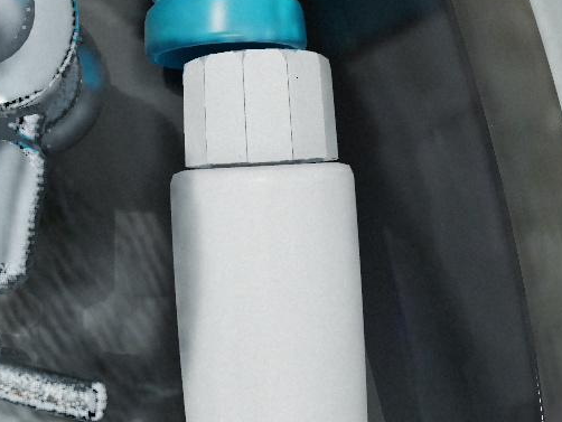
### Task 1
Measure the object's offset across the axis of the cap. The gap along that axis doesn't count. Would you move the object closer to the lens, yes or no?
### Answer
No
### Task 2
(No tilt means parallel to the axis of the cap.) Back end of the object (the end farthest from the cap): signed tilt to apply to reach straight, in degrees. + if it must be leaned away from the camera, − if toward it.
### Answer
2.8°
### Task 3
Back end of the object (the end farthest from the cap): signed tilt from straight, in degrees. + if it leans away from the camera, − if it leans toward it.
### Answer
-2.8°
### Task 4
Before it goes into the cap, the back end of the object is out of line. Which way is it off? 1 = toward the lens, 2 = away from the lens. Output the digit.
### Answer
1
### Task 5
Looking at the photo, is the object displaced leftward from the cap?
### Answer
No
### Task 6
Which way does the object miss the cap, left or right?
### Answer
right
